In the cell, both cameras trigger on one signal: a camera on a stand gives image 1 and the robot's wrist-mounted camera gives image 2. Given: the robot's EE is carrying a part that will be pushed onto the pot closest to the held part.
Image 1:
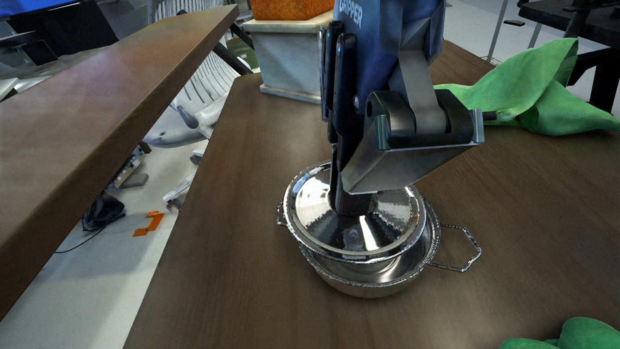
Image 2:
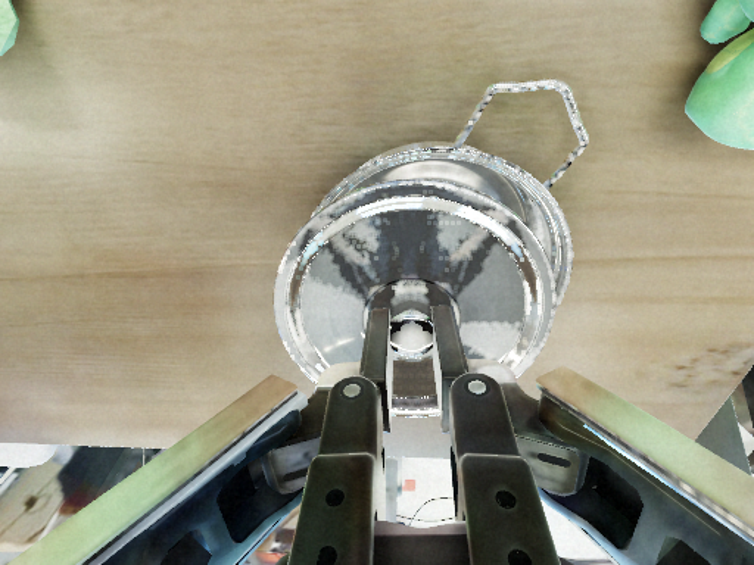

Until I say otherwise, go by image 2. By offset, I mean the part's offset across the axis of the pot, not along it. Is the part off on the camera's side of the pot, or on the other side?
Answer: the other side
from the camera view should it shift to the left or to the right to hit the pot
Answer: to the right
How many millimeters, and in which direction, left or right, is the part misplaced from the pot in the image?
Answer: 8 mm, left
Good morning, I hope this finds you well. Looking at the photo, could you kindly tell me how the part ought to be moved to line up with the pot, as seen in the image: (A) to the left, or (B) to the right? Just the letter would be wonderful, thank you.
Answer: B
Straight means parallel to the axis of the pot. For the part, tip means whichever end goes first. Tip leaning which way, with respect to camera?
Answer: Away from the camera.
